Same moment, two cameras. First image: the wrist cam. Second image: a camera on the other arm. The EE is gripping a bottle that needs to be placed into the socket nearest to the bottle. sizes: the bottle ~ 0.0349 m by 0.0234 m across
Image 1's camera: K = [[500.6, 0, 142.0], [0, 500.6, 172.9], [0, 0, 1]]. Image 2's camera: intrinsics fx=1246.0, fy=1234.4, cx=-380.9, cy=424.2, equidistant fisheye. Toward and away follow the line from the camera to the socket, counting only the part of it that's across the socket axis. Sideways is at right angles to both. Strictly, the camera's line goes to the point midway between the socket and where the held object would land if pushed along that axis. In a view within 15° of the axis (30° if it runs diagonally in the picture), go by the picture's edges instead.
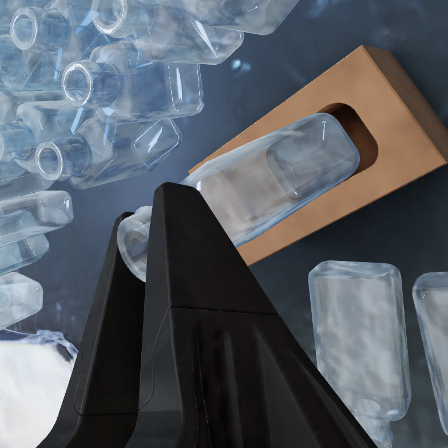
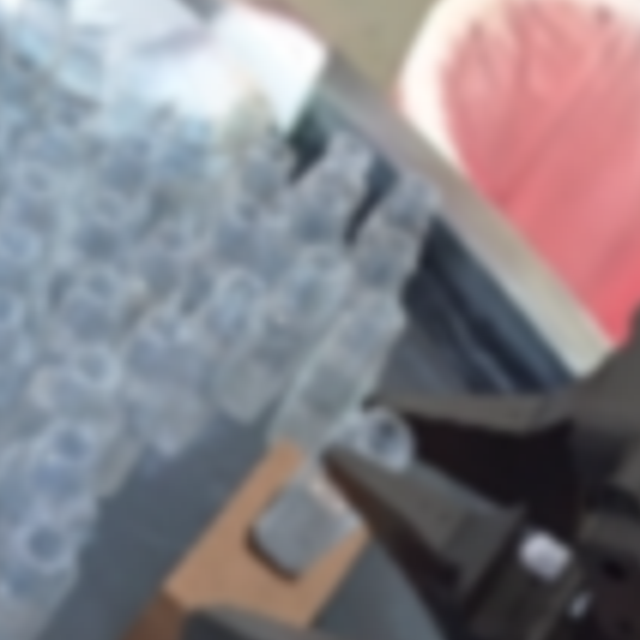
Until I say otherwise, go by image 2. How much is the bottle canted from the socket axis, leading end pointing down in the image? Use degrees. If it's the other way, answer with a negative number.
-3
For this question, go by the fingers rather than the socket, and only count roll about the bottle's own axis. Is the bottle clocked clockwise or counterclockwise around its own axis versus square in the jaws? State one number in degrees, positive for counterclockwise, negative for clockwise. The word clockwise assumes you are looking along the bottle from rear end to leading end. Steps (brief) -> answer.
Across its leading end, its midline runs from (274, 500) to (324, 544)
Square in the fingers, that would run from (275, 500) to (323, 544)
So it's rolled about 1° counterclockwise
Answer: 1
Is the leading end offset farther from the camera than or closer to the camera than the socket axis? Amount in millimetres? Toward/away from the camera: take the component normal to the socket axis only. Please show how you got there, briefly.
Image 2: leading end at (299, 522), socket at (291, 532)
Image 1: leading end at (311, 157), socket at (318, 154)
Let g be the gap along the axis, d the offset away from image 2's camera, and s the offset downward in image 2
s ≈ 0.0 mm
In image 2 it looks 4.2 mm out along the axis: 0.63 g + 0.77 d = 4.2
In image 1 it looks 2.6 mm out along the axis: 0.32 g - 0.94 d - 0.12 s = 2.6
Solving: g = 7.1 mm, d = -0.4 mm
Answer: 0.4 mm closer
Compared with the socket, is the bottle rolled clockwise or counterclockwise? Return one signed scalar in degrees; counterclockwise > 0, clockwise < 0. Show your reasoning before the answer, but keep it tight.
Across its leading end, its midline runs from (274, 500) to (324, 544)
Matched to the socket, that would run from (274, 501) to (324, 543)
So it's rolled about 1° clockwise
Answer: -1
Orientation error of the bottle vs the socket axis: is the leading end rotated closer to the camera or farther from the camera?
farther
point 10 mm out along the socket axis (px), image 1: (309, 157)
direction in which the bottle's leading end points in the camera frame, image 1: [0.73, -0.31, 0.61]
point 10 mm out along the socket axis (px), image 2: (303, 517)
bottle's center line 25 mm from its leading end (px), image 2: (322, 500)
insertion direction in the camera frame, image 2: [0.03, 0.55, 0.84]
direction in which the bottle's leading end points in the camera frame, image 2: [0.21, 0.35, 0.91]
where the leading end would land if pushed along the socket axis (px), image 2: (291, 532)
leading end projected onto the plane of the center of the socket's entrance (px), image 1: (317, 154)
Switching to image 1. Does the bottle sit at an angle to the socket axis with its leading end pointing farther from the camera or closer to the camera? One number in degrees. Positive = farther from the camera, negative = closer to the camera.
-15
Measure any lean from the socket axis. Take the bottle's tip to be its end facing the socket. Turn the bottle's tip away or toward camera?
away
